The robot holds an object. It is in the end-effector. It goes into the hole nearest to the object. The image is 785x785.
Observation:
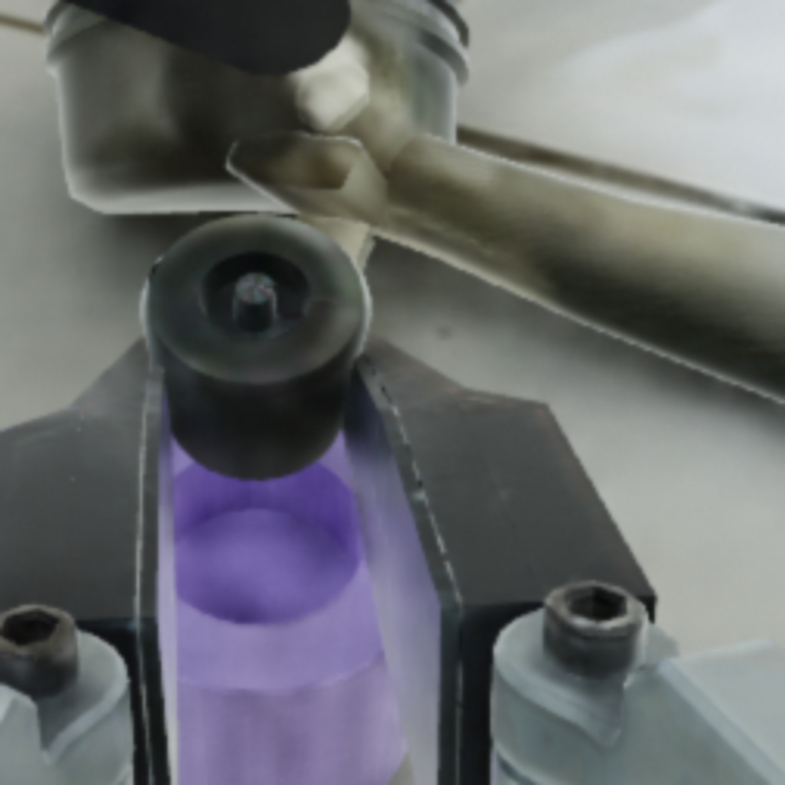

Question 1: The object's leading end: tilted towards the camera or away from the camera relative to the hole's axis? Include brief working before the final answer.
If it were straight, the object would be seen about 40° from end-on
It's seen about 33° from end-on
Its top leans 40 - 33 = 7° towards the camera, so its leading end points away from the camera
Answer: away

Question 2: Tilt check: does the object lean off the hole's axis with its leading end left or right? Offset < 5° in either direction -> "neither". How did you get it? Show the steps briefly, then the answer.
Leading end at (254, 410)
20 mm back along its center line: (254, 286)
If it were straight, that would be at (251, 266)
The difference has a component of 2.6 px right
At about 11.35 px/mm, that's 2.6 / 11.35 = 0.2 mm
Its top leans asin(0.2 / 20) = 1° that way, so its leading end points left
Answer: neither

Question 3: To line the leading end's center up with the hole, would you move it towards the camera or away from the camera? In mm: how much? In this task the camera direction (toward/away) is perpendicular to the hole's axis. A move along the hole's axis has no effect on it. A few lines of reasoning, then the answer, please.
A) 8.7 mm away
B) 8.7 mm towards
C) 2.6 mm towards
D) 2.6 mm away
Leading end at (254, 410), hole at (255, 531)
Gap along the axis ≈ 17.1 mm
Pushed straight in, it lands at (256, 511)
Its miss has a component of 19.4 px away from the camera
Scale that way ≈ 7.58 px/mm
Offset = 19.4 / 7.58 = 2.6 mm
Answer: C
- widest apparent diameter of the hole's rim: 217 px
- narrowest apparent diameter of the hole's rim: 178 px
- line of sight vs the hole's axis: 35°
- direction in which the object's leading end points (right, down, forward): [0.07, 0.57, 0.82]
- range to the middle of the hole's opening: 15.2 cm
